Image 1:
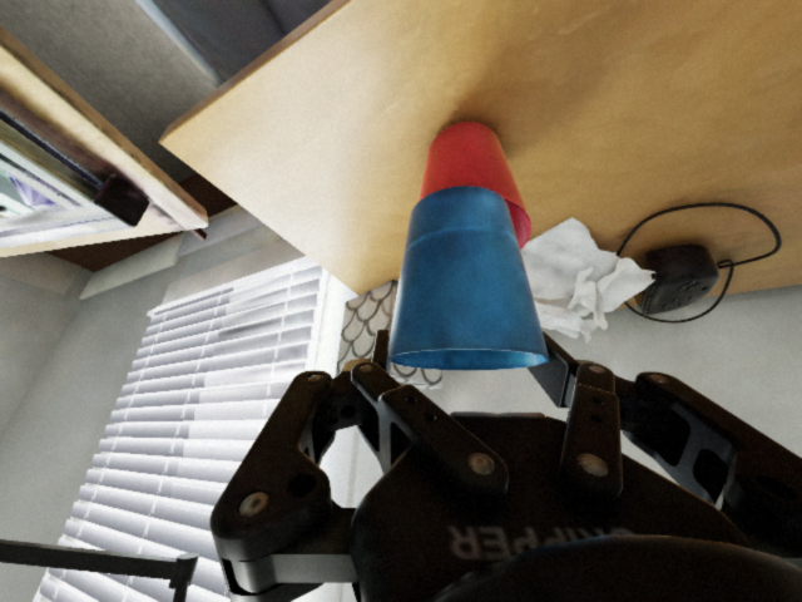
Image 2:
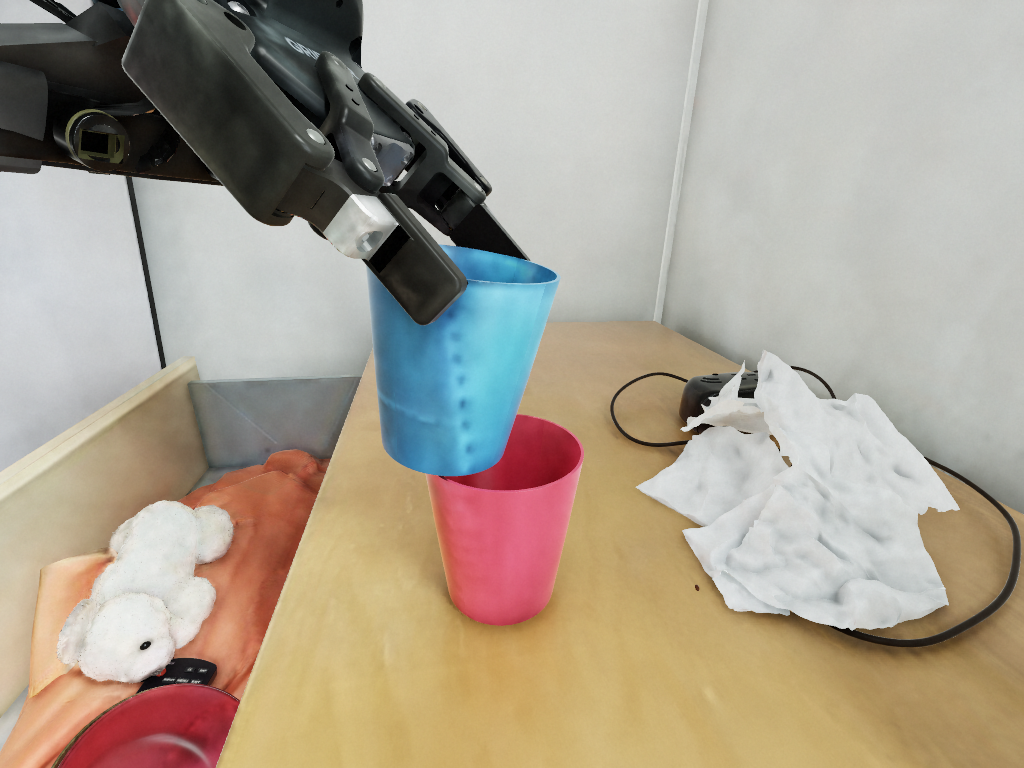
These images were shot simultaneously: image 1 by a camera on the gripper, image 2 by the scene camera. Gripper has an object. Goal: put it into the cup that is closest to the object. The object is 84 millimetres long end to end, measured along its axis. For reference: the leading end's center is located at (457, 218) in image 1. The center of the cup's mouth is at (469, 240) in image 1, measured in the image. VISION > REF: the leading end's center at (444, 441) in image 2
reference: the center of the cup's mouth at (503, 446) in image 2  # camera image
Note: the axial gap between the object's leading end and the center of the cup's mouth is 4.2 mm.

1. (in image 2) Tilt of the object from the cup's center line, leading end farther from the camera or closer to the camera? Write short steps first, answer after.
Leading end at (444, 441)
50 mm back along its center line: (456, 340)
If it were straight, that would be at (441, 337)
The difference has a component of 1.3 px closer to the camera
At about 0.64 px/mm, that's 1.3 / 0.64 = 2.0 mm
Its tail end leans asin(2.0 / 50) = 2° that way, so its leading end points farther from the camera
Answer: Farther

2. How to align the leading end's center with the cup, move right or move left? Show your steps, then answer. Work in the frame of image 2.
Leading end at (444, 441), cup at (503, 446)
Gap along the axis ≈ 4.2 mm
Pushed straight in, it lands at (444, 449)
Its miss has a component of 58.4 px left
Scale that way ≈ 2.12 px/mm
Offset = 58.4 / 2.12 = 27.5 mm
Answer: Right

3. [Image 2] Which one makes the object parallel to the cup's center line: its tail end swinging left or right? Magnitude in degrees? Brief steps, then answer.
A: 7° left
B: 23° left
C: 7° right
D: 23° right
Leading end at (444, 441)
50 mm back along its center line: (456, 340)
If it were straight, that would be at (441, 337)
The difference has a component of 15.4 px right
At about 2.36 px/mm, that's 15.4 / 2.36 = 6.5 mm
Its tail end leans asin(6.5 / 50) = 7° that way, so its leading end points left
Answer: A

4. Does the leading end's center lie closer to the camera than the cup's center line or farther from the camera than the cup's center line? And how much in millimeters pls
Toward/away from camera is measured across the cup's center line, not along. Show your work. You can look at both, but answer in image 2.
Image 2: leading end at (444, 441), cup at (503, 446)
Image 1: leading end at (457, 218), cup at (469, 240)
Let g be the gap along the axis, d the offset away from image 2's camera, and s the offset to the right in image 2
s ≈ -27.6 mm
In image 2 it looks 1.7 mm out along the axis: 0.88 g + 0.48 d + 0.03 s = 1.7
In image 1 it looks -5.8 mm across the axis (right is positive): 0.99 d + 0.13 s = -5.8
Solving: g = 4.1 mm, d = -2.2 mm
Answer: 2.2 mm closer
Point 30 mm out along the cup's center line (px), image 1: (472, 278)
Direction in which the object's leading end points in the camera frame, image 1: [0.03, -0.95, 0.33]
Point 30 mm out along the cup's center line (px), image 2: (504, 388)
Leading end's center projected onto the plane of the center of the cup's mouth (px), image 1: (457, 212)

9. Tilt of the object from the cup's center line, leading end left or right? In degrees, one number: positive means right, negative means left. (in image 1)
1

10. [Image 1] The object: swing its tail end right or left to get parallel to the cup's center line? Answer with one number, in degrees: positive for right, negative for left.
1

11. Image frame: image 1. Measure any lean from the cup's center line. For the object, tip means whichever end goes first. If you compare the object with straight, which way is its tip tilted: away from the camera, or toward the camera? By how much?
Toward the camera, 8 degrees
